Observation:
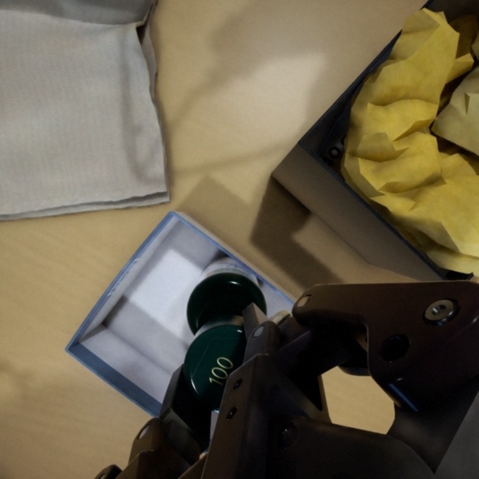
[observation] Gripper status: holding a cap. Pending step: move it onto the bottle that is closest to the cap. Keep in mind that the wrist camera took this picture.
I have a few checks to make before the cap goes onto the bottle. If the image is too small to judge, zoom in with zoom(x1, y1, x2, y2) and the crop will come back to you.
zoom(140, 250, 310, 420)
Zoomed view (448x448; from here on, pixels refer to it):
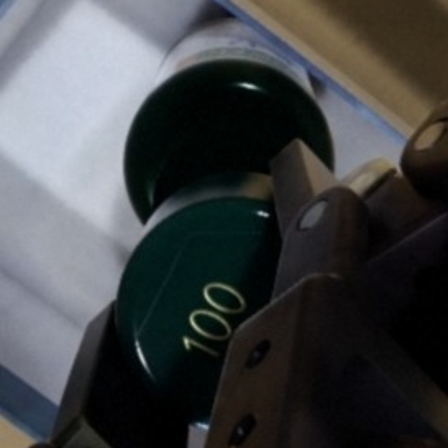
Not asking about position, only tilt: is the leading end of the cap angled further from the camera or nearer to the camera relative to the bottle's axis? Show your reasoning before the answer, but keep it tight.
If it were straight, the cap would be seen about 25° from end-on
It's seen about 23° from end-on
Its back end leans 25 - 23 = 2° nearer to the camera, so its leading end points further from the camera
Final answer: further
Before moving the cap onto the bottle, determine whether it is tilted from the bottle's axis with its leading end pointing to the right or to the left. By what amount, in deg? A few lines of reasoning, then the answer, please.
Leading end at (239, 275)
10 mm back along its center line: (236, 299)
If it were straight, that would be at (238, 301)
The difference has a component of 2.6 px to the left
At about 5.76 px/mm, that's 2.6 / 5.76 = 0.5 mm
Its back end leans asin(0.5 / 10) = 3° that way, so its leading end points to the right
Final answer: right, 3°
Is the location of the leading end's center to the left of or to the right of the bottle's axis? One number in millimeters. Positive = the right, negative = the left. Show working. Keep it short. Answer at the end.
Leading end at (239, 275), bottle at (227, 204)
Gap along the axis ≈ 16.3 mm
Pushed straight on, it lands at (239, 240)
Its miss has a component of 11.9 px to the right
Scale that way ≈ 4.86 px/mm
Offset = 11.9 / 4.86 = 2.4 mm
Final answer: 2.4
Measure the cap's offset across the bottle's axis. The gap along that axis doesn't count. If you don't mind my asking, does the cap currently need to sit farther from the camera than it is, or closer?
closer
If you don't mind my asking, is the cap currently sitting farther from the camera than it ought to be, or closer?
farther
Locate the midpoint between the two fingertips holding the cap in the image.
(229, 265)
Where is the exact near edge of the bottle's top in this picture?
(229, 129)
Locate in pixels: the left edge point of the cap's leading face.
(133, 273)
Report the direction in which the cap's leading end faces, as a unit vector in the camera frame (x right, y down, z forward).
[0.02, -0.04, 1.00]
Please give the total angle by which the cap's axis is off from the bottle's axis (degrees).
3°
